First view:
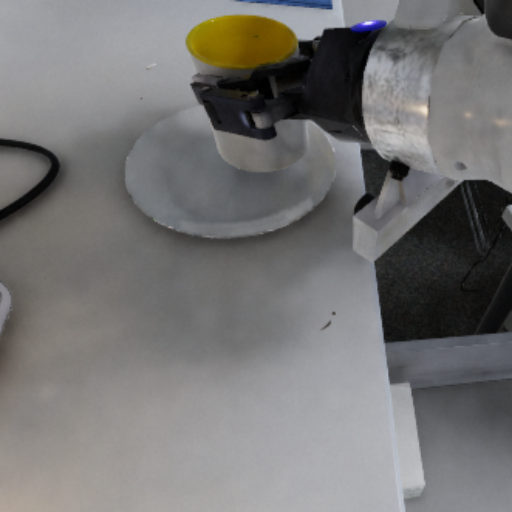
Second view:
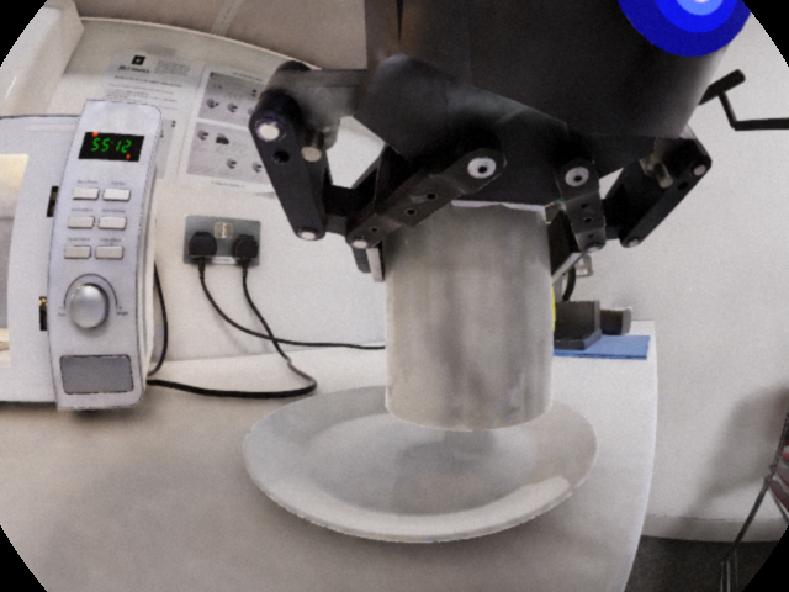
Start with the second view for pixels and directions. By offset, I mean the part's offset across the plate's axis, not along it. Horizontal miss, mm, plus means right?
25.1 mm
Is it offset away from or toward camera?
Toward
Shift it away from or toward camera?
Away
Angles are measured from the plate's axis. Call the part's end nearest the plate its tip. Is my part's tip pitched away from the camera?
No.
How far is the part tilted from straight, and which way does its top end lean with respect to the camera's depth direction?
2.5 degrees, top end away from the camera
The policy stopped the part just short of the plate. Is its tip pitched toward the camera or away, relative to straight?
Its tip is pitched toward the camera.
